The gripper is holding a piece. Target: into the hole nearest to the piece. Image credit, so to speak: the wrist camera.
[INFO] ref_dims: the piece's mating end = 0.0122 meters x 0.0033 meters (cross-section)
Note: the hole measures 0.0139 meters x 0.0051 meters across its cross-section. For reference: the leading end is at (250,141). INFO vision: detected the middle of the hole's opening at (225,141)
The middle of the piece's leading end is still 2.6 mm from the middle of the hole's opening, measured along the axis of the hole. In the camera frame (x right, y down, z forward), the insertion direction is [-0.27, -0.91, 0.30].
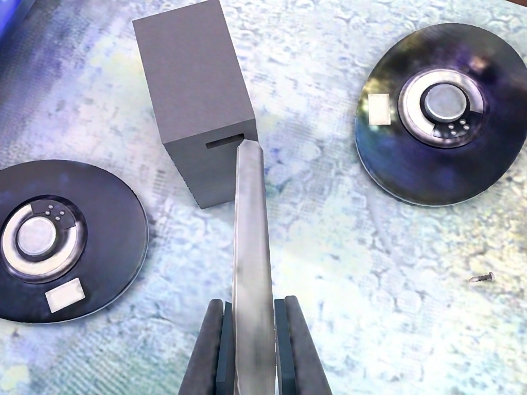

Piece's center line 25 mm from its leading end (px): (251,209)
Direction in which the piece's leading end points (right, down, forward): [-0.02, -0.95, 0.32]
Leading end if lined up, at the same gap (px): (227,147)
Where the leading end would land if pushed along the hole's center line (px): (248,135)
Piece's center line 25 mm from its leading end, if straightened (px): (269,206)

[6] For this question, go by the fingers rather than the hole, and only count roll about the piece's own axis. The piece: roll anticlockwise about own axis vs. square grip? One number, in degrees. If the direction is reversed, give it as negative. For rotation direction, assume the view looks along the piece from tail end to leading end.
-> -26

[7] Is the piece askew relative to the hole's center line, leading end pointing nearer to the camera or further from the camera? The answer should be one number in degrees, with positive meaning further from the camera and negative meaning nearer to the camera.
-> 1

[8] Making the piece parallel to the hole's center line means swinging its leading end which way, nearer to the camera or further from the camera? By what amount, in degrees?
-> 1 degree nearer

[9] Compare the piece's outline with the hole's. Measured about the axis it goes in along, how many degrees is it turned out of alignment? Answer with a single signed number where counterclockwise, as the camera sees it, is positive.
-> -29 degrees

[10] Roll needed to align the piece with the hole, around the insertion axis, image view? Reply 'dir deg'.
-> ccw 29

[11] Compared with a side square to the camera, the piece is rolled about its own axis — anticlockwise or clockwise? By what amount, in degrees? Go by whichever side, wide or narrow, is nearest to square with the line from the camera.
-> 25 degrees clockwise
